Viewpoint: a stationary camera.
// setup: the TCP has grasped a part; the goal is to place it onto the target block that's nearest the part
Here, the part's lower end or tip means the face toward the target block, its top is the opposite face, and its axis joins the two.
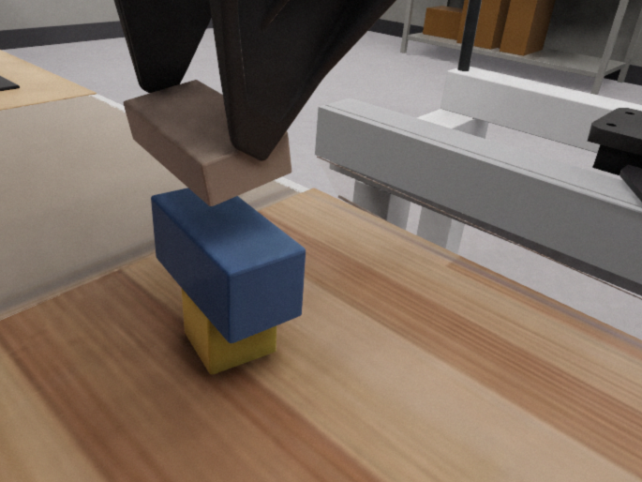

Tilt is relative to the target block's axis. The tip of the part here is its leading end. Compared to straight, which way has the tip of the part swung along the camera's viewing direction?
Away from the camera

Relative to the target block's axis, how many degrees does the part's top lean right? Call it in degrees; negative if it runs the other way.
-9

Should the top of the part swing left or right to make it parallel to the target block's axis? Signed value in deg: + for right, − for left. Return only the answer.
9

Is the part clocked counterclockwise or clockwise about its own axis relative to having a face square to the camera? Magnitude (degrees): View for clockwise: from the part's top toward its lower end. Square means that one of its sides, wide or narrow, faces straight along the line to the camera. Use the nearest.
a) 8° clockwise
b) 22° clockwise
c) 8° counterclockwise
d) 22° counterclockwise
d

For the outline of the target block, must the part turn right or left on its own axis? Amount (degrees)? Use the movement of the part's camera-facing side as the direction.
0°

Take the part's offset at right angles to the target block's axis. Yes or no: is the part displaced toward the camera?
No
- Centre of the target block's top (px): [223, 219]
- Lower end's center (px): [206, 153]
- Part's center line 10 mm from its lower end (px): [200, 125]
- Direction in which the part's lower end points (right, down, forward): [0.08, 0.81, 0.58]
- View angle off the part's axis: 64°
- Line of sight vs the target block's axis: 62°
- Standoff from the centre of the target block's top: 21.0 mm
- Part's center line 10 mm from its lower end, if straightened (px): [205, 124]
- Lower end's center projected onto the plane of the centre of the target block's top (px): [208, 211]
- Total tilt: 10°
